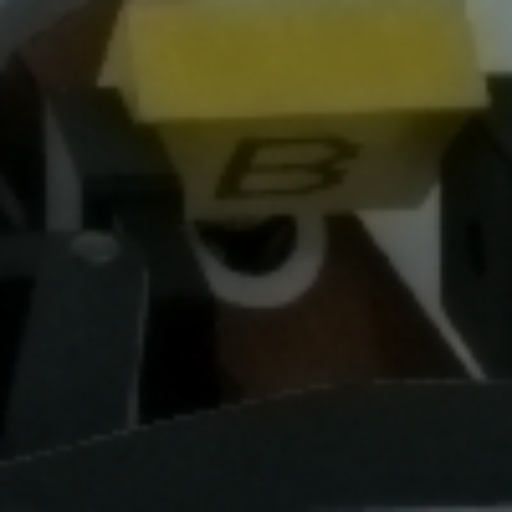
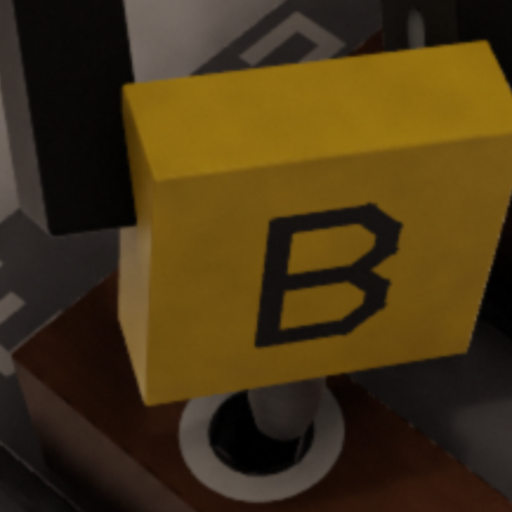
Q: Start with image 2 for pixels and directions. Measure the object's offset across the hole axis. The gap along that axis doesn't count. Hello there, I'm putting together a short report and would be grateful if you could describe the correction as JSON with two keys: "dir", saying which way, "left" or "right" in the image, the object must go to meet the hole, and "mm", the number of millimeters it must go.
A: {"dir": "left", "mm": 1.8}

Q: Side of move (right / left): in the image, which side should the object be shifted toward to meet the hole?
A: Left

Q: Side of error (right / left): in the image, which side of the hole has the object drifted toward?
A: Right

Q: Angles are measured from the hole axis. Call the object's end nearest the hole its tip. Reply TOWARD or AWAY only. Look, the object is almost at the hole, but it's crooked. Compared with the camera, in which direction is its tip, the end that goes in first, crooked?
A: TOWARD

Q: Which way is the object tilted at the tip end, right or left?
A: Left
